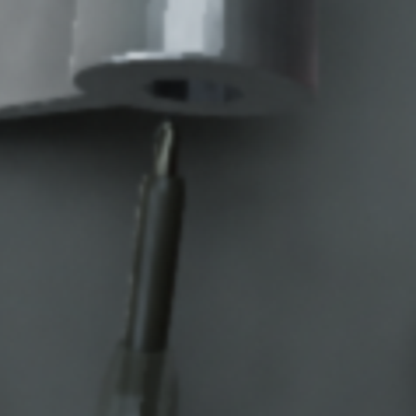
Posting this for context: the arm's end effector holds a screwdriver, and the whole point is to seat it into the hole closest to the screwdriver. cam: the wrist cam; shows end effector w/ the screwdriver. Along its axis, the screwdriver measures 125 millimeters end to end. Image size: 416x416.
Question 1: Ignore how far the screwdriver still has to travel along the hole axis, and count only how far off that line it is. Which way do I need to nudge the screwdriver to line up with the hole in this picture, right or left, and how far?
Right, 2.5 mm
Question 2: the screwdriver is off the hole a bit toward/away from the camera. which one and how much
toward, 5.6 mm
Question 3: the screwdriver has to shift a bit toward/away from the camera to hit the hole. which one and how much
away, 5.6 mm
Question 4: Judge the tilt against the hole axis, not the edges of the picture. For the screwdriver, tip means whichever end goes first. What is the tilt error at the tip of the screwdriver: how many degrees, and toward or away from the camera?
11° toward the camera
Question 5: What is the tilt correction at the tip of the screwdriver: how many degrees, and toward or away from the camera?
11° away from the camera
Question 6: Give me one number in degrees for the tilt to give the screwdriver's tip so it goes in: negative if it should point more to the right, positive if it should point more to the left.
+2°
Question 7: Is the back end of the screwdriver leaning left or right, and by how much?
Left, 2°
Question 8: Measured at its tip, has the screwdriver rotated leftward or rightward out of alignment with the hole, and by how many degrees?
Rightward, 2°
